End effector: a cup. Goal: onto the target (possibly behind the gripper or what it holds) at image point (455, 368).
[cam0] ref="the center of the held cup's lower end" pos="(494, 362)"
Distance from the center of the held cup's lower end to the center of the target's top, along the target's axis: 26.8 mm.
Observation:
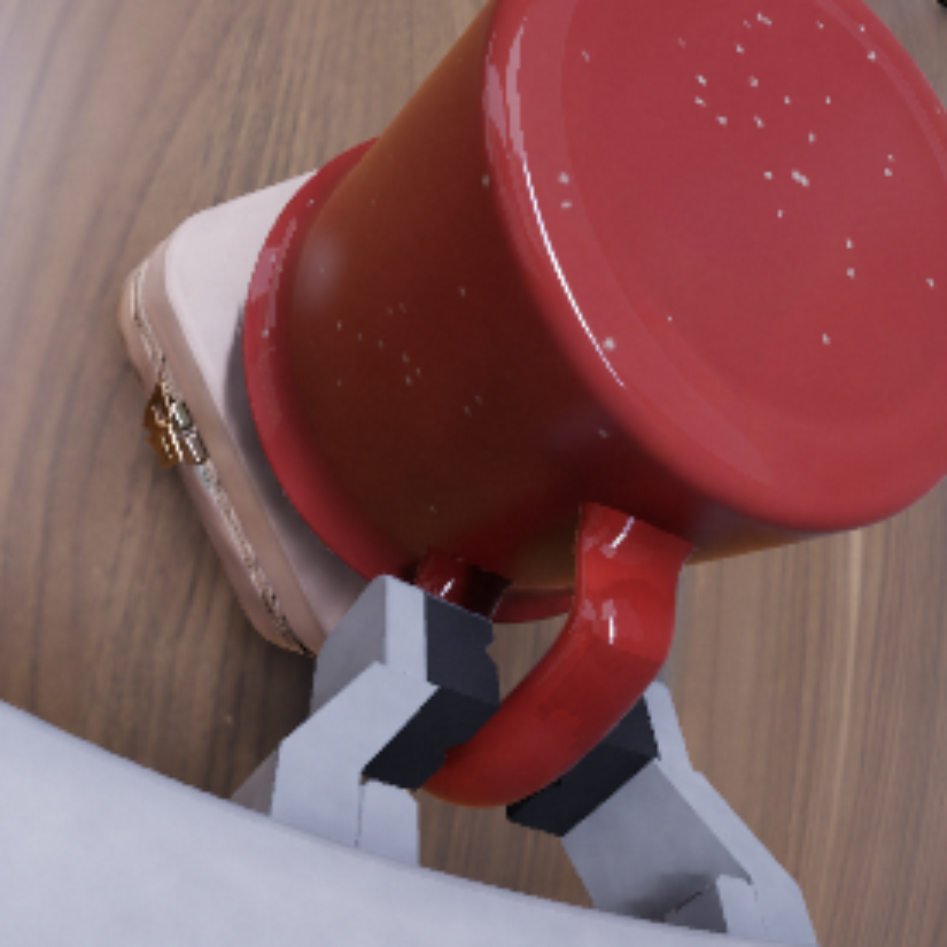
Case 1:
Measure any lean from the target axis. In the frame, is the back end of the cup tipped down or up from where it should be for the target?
up
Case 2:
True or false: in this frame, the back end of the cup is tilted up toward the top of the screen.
True
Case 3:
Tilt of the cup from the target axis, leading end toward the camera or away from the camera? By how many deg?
Away, 4 deg
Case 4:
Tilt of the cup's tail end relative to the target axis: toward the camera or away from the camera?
Toward
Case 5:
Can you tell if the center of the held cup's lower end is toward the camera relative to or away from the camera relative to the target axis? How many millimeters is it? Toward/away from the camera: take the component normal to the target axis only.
Toward, 8.9 mm
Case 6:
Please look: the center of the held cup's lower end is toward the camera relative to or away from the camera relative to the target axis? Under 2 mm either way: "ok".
Toward
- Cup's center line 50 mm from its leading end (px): (658, 264)
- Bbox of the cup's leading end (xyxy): [240, 131, 698, 623]
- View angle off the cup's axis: 32 deg
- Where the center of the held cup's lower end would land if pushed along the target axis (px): (420, 383)
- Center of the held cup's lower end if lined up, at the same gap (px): (531, 346)
